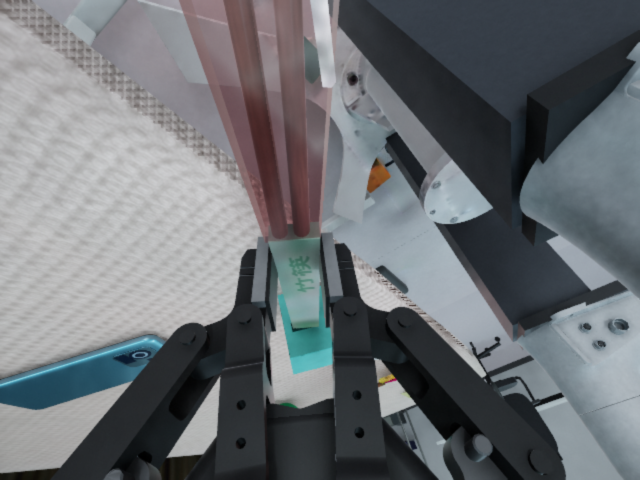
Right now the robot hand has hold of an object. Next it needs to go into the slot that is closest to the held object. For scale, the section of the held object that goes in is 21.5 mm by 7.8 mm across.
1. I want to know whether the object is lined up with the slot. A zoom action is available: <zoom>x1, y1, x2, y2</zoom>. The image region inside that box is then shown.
<zoom>260, 260, 360, 360</zoom>
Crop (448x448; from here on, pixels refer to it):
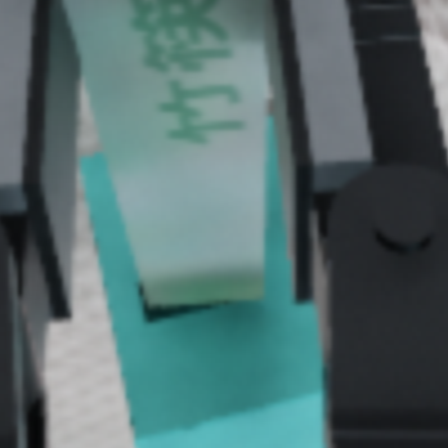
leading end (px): [204, 282]
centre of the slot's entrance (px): [199, 288]
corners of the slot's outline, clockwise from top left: [136, 281], [251, 254], [262, 295], [145, 323]
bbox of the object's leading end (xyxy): [146, 257, 263, 308]
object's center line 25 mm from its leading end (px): [200, 248]
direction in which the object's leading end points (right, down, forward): [-0.01, 0.46, 0.89]
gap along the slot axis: 3 mm
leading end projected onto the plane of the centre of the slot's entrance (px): [205, 289]
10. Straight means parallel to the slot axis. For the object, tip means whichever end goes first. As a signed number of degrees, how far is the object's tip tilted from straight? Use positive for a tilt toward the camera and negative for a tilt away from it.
-12°
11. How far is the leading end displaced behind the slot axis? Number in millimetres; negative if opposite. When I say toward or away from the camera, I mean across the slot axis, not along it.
0
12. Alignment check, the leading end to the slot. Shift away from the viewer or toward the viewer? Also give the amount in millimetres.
0 mm
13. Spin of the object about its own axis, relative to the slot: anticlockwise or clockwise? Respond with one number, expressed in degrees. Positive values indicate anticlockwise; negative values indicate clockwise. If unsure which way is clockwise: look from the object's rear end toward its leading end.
-10
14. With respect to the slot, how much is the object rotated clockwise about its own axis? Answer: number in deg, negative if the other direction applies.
10
